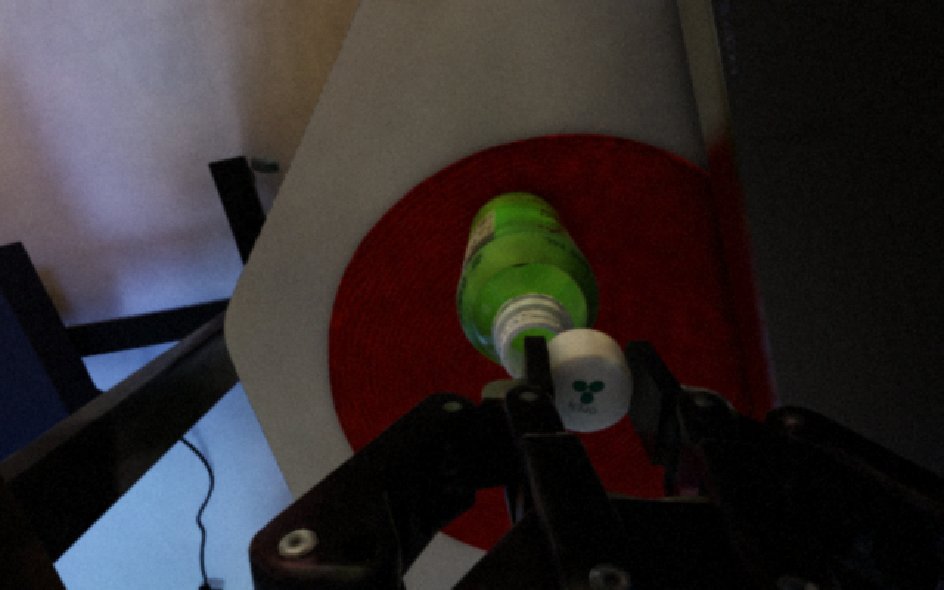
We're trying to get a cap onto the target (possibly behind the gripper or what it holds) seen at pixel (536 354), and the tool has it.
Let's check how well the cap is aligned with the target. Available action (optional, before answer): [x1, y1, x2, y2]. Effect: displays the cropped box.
[450, 200, 730, 480]
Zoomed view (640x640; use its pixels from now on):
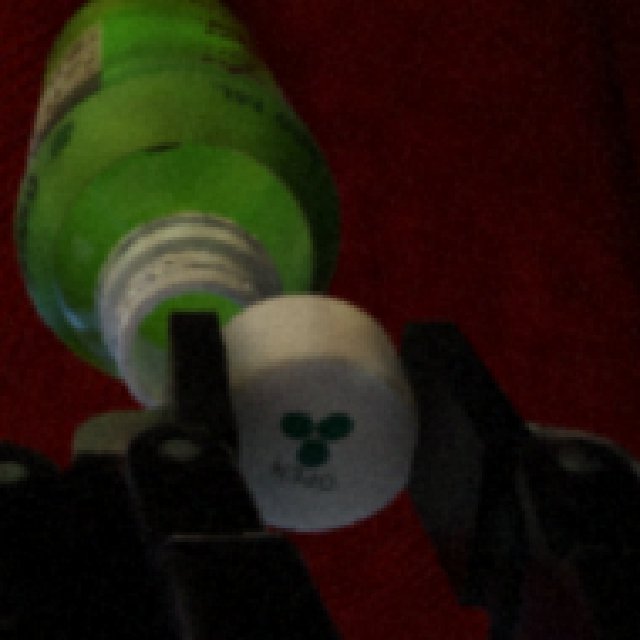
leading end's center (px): (297, 379)
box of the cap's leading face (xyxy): [196, 290, 399, 461]
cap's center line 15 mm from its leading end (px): (311, 438)
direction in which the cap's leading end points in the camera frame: [0.06, -0.42, 0.91]
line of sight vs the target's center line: 25.5°
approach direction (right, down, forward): [0.04, -0.32, 0.95]
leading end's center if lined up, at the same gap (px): (201, 376)
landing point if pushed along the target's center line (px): (289, 355)
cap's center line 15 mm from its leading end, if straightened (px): (313, 428)
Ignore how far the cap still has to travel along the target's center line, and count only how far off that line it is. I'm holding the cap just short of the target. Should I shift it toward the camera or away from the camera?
I should shift it toward the camera.
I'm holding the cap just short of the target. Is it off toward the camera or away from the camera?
It's off away from the camera.
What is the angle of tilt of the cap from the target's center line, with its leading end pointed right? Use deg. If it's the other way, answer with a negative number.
2.4
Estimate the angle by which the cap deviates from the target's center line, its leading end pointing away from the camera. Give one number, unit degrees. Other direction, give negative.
-5.7
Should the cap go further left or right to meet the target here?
left
